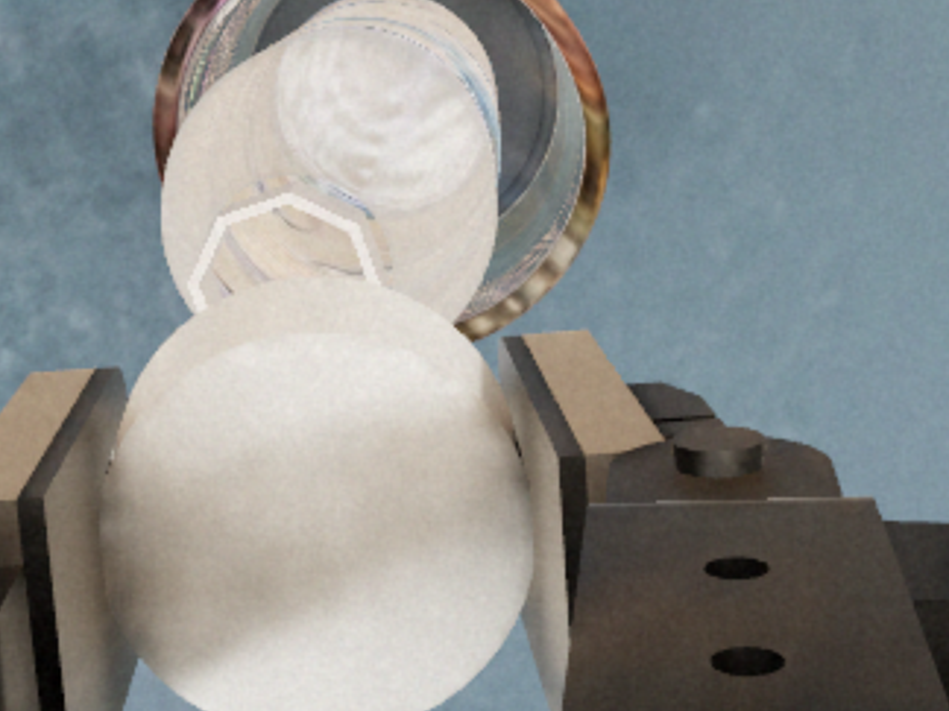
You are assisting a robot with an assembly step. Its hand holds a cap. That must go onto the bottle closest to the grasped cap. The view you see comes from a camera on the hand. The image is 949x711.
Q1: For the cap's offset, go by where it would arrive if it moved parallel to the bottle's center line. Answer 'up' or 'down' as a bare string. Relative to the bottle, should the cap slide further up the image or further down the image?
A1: down

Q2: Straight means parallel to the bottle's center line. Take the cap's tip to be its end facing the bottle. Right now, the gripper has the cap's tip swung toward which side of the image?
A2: Left

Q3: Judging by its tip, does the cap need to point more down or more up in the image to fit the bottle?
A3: down

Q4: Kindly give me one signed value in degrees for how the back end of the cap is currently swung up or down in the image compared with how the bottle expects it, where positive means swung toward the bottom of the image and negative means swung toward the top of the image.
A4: +5°

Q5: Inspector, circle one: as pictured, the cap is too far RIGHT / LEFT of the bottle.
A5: Right
